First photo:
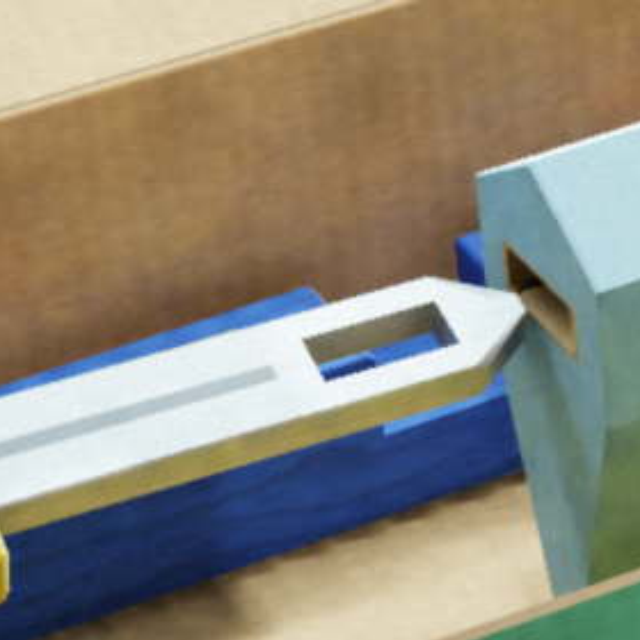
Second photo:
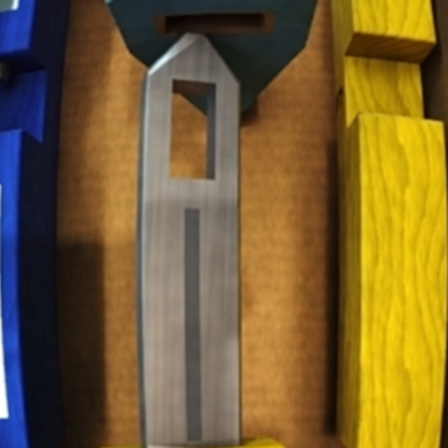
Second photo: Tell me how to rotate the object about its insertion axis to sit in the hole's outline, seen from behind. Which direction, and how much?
Counterclockwise, 18.0 degrees
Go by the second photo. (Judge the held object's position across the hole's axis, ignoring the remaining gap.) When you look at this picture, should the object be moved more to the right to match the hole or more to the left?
right
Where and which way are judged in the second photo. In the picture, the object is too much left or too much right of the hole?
Too much left
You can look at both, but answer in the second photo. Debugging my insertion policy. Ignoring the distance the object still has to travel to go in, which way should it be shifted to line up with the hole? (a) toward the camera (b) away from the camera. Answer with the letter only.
a
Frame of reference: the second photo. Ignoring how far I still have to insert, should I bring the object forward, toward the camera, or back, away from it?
I should bring it forward.
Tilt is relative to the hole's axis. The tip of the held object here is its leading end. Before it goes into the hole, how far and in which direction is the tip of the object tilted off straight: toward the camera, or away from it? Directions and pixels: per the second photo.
1.9° away from the camera
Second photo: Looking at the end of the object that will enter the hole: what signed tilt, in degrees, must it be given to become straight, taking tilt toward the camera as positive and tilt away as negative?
1.9°
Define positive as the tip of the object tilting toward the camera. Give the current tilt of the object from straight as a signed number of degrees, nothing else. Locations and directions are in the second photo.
-1.9
